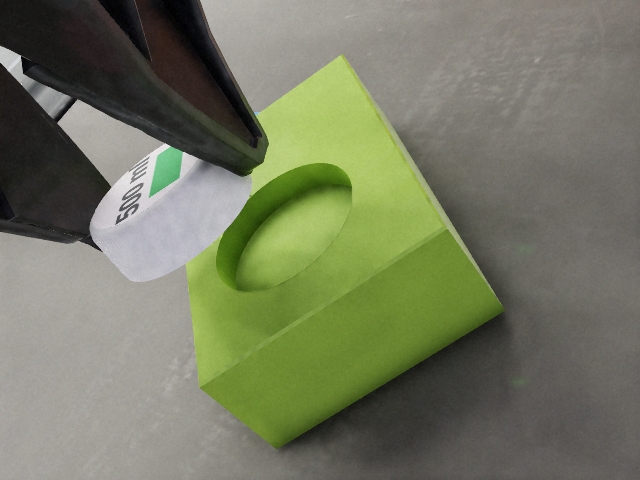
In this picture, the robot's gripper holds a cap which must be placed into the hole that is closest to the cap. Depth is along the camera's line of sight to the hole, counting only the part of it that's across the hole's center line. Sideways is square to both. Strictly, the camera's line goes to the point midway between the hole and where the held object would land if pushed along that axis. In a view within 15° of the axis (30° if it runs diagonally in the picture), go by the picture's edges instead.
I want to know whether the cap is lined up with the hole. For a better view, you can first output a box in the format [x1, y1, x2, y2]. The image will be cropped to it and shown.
[50, 100, 410, 460]
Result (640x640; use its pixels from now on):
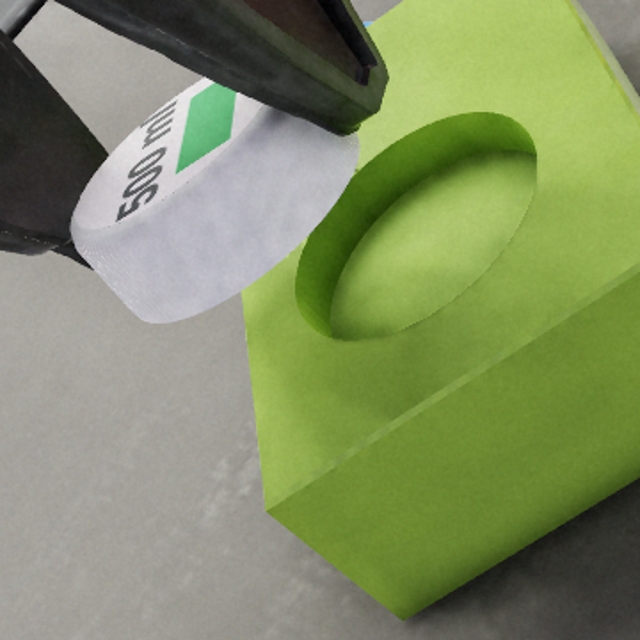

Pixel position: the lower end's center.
[244, 218]

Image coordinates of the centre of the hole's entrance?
[412, 220]

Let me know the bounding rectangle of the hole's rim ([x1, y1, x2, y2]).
[295, 112, 537, 340]

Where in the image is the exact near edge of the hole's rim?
[476, 280]

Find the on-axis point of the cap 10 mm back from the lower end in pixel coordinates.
[189, 155]

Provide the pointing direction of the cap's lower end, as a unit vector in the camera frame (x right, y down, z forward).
[0.54, 0.70, 0.47]

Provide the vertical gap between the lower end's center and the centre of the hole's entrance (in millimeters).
15.5

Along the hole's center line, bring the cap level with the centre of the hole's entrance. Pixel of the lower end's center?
[325, 298]

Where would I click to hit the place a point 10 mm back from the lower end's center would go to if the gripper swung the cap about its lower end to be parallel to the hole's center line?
[187, 162]

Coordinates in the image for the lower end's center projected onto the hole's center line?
[336, 137]

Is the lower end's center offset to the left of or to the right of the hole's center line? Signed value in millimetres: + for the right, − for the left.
-14.2

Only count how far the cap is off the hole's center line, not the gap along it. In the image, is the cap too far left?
Yes

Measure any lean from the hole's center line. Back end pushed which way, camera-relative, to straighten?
Toward the camera.

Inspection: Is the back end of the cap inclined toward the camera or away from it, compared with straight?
The back end is inclined 7.4° away from the camera.

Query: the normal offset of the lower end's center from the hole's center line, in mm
14.2
